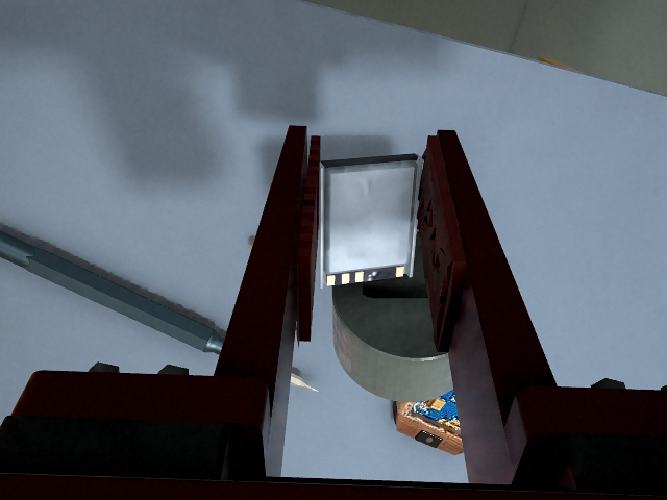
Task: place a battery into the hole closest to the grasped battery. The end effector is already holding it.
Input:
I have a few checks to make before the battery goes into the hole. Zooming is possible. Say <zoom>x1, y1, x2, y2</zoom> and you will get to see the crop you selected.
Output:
<zoom>170, 30, 540, 400</zoom>
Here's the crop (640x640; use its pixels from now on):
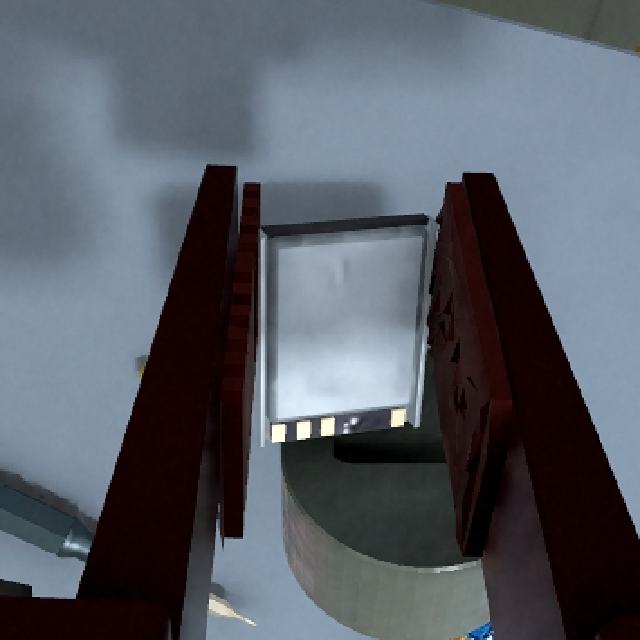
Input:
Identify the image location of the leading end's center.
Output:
(337, 433)
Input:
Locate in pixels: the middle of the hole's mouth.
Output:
(417, 448)
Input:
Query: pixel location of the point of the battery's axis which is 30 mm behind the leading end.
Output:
(346, 230)
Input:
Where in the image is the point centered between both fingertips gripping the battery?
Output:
(345, 249)
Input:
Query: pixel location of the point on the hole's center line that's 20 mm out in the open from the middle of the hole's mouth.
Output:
(431, 358)
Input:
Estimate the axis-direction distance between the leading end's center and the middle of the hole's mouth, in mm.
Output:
5.9 mm
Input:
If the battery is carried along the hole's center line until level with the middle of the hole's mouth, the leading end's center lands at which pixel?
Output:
(336, 458)
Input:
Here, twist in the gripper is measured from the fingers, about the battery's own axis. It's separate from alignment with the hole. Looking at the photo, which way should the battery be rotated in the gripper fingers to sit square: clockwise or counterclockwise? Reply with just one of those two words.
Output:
clockwise
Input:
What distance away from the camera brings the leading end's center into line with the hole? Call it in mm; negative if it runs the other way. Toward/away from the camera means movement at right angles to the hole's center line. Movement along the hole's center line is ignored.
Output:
3.2
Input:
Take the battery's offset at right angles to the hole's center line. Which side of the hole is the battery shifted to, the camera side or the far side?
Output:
The camera side, 3.2 mm.
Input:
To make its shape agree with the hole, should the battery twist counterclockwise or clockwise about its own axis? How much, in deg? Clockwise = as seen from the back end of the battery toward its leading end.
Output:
clockwise, 15°
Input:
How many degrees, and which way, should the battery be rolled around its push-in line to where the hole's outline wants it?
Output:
15° clockwise.
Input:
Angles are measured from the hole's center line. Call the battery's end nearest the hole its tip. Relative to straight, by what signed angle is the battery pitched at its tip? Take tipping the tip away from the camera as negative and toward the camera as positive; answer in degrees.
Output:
+22°
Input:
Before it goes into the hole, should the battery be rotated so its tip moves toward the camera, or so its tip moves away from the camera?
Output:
It should be rotated so its tip moves away from the camera.
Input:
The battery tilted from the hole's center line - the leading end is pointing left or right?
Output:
right
